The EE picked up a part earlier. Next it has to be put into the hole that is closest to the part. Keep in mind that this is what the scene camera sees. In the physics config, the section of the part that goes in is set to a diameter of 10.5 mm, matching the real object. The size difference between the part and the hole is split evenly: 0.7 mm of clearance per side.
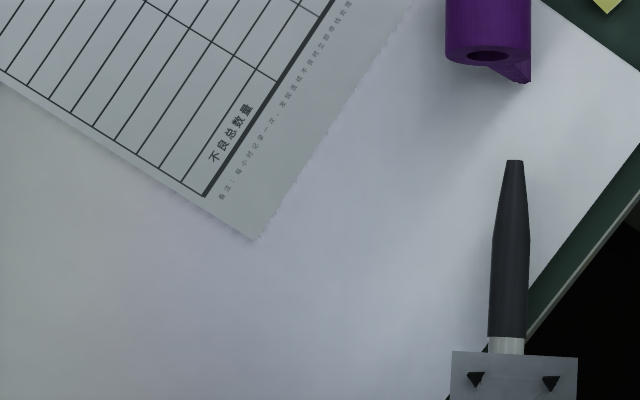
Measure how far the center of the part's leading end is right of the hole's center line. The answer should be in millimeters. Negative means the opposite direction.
7.8

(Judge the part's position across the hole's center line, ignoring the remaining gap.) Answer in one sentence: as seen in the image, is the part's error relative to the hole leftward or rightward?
Its error is rightward.

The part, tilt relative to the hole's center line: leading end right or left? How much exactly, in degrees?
2° right

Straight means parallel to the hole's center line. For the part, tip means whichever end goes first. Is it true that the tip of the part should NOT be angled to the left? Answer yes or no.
no

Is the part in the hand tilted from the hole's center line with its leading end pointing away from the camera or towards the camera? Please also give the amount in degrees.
3° towards

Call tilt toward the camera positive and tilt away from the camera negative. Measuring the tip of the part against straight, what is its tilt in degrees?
+3°

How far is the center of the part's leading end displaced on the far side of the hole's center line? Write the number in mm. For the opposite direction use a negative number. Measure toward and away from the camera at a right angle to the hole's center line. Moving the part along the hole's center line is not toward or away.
-3.3
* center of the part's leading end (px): (515, 159)
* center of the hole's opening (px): (487, 56)
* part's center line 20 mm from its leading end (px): (511, 231)
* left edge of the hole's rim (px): (466, 56)
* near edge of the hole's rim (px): (487, 50)
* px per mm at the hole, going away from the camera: 0.9
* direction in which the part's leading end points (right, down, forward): [0.06, -0.99, 0.11]
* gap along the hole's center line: 30.2 mm
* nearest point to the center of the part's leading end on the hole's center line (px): (486, 161)
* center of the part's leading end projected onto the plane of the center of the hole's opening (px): (515, 53)
